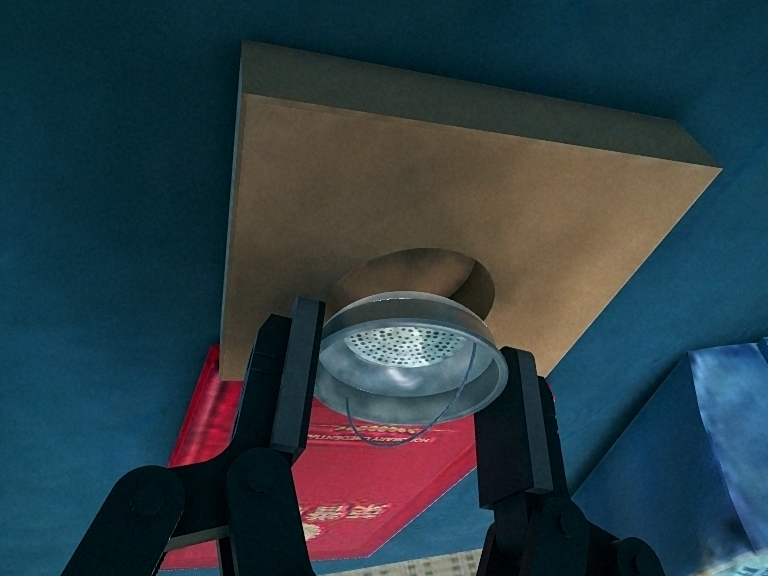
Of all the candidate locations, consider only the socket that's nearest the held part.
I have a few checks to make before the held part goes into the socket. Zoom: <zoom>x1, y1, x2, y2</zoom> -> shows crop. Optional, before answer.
<zoom>170, 176, 570, 576</zoom>
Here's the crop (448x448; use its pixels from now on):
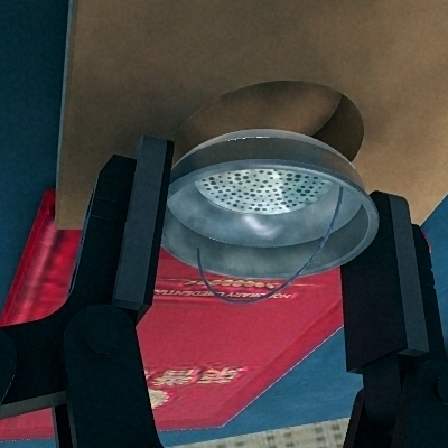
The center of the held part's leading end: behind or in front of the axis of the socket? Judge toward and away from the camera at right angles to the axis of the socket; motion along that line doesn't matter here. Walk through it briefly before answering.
Leading end at [263, 175], socket at [266, 152]
Gap along the axis ≈ 10.8 mm
Pushed straight in, it lands at [254, 142]
Its miss has a component of 13.4 px toward the viewer
Scale that way ≈ 2.39 px/mm
Offset = 13.4 / 2.39 = 5.6 mm
Final answer: In front
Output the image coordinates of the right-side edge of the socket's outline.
[364, 128]
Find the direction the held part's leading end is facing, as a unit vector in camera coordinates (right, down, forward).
[0.02, -0.77, 0.64]
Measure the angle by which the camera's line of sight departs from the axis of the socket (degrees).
53°
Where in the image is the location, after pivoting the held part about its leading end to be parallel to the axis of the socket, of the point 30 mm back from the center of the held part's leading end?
[291, 289]
